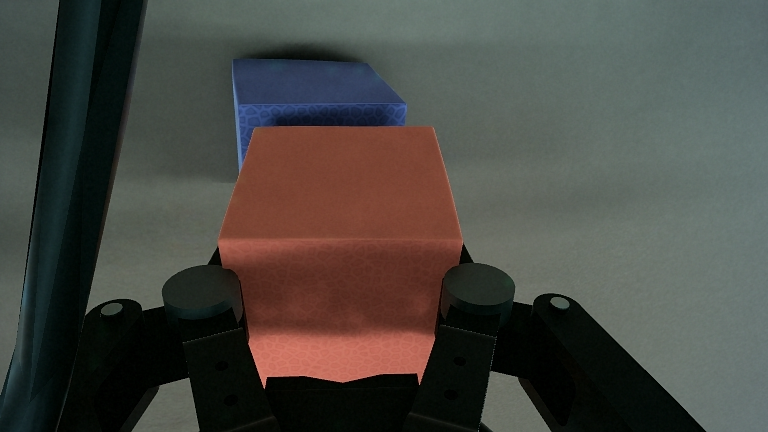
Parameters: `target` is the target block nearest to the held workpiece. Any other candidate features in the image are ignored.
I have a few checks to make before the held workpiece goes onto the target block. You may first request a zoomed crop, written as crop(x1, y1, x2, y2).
crop(160, 50, 480, 370)
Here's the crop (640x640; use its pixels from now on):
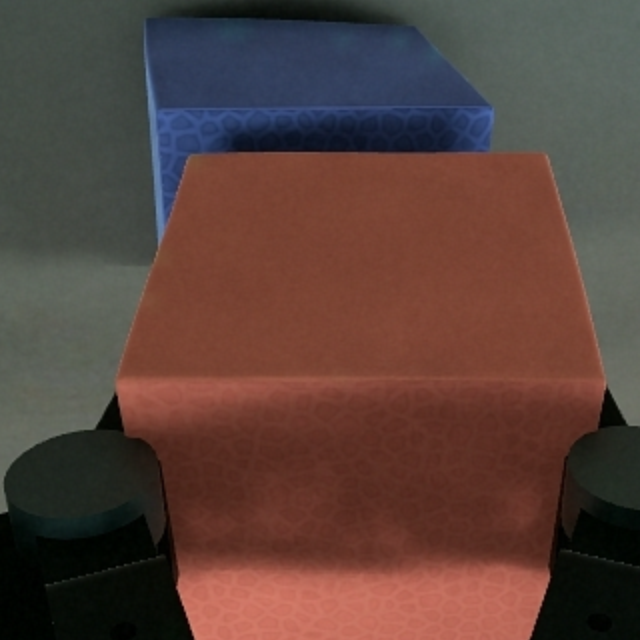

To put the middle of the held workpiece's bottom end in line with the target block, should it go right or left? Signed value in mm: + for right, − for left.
-4.2

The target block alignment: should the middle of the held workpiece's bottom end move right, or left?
left

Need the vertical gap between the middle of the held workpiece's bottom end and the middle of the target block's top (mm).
9.7

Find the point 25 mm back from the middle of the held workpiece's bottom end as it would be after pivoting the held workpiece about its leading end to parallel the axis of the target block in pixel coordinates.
[396, 368]

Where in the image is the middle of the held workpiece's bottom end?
[367, 296]

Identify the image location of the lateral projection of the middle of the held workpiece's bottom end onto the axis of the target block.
[337, 285]

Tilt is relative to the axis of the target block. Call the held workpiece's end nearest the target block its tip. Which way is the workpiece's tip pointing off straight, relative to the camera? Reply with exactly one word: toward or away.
toward

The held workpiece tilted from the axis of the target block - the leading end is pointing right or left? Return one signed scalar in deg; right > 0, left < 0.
13

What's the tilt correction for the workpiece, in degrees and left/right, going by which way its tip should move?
13° left

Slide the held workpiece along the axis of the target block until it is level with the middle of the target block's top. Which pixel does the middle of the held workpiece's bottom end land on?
[357, 272]

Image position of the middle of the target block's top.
[329, 261]

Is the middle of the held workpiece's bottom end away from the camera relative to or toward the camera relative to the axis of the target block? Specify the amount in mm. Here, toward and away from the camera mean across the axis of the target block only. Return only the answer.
4.4 mm away

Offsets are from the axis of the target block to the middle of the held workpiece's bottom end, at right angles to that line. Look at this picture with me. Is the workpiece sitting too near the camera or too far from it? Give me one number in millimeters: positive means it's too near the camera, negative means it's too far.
-4.4 mm

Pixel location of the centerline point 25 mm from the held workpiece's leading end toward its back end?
[367, 384]

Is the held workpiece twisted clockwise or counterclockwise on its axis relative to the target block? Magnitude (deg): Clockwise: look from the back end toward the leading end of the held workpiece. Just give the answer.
3 degrees counterclockwise
